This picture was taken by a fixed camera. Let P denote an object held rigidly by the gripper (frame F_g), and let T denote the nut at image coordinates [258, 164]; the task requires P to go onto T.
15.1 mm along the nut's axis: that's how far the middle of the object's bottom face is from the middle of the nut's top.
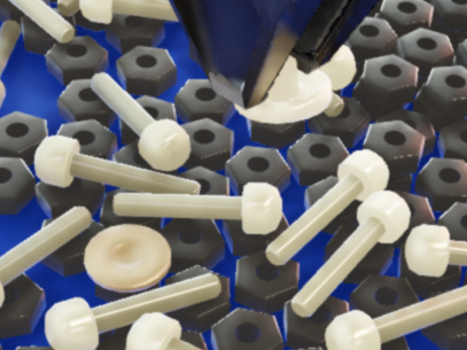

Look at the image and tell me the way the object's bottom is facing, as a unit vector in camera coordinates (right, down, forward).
[0.04, 0.82, 0.57]

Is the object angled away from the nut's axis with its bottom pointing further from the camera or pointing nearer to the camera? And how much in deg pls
nearer, 11.4°

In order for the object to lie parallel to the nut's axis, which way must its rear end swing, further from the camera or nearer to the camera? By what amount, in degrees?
nearer, 11.4°

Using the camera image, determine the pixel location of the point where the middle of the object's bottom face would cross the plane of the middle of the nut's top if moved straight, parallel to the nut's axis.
(276, 190)

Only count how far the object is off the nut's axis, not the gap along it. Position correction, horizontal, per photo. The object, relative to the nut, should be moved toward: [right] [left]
Left

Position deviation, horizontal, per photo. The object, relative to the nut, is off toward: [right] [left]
Right

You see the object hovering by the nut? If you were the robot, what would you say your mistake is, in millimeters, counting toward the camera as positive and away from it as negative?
+4.7 mm

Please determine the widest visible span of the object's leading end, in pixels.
97 px

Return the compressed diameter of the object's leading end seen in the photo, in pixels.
46 px

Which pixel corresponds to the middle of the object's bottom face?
(283, 99)

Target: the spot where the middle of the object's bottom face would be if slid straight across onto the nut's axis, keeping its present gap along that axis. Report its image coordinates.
(263, 72)
